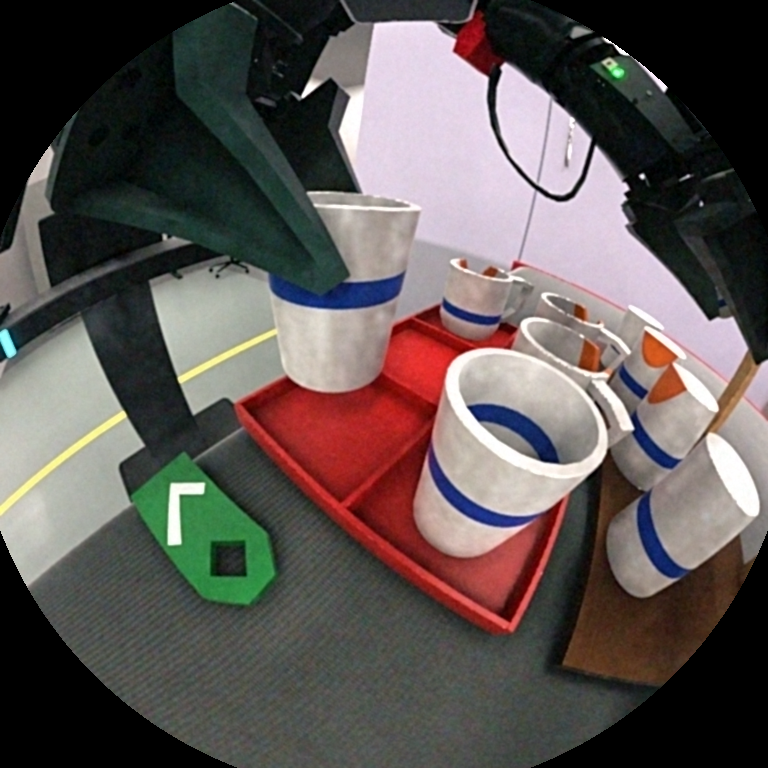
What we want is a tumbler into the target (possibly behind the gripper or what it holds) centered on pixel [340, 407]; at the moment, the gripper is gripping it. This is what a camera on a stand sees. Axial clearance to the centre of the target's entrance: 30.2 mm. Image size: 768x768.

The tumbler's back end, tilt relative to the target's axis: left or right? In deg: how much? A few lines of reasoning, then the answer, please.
Bottom at (332, 357)
50 mm back along its center line: (338, 242)
If it were straight, that would be at (336, 241)
The difference has a component of 1.8 px right
At about 2.86 px/mm, that's 1.8 / 2.86 = 0.6 mm
Its back end leans asin(0.6 / 50) = 1° that way, so its bottom points left
=> 1° right
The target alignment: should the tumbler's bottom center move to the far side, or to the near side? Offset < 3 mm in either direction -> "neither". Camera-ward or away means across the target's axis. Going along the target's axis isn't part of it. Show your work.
Bottom at (332, 357), target at (340, 407)
Gap along the axis ≈ 30.2 mm
Pushed straight in, it lands at (333, 407)
Its miss has a component of 0.7 px to the near side
Scale that way ≈ 1.38 px/mm
Offset = 0.7 / 1.38 = 0.5 mm
=> neither
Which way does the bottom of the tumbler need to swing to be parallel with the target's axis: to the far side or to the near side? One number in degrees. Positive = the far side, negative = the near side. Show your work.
If it were straight, the tumbler would be seen about 56° from end-on
It's seen about 53° from end-on
Its back end leans 56 - 53 = 3° to the near side, so its bottom points to the far side
=> -3
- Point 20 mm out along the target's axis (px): (341, 375)
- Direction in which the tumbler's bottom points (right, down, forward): [-0.13, 0.74, 0.66]
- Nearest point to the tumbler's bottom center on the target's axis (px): (342, 356)
